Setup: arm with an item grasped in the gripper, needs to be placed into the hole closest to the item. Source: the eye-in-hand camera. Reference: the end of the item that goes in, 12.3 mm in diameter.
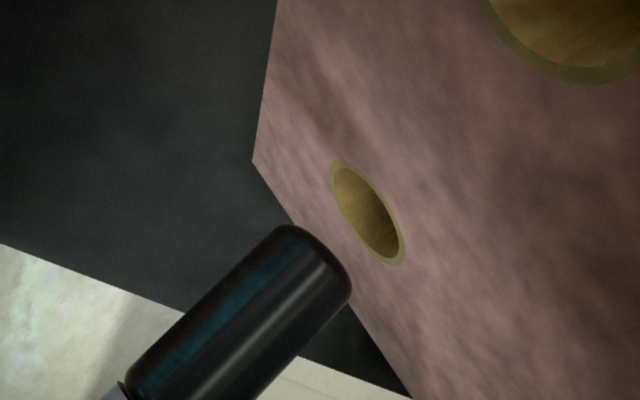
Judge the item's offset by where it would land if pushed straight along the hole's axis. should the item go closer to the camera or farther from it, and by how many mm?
farther from the camera, 10.1 mm

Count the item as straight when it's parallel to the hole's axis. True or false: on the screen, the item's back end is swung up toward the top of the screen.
False

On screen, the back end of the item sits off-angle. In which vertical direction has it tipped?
Down

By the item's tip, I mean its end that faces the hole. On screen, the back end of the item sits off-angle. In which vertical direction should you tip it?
Up
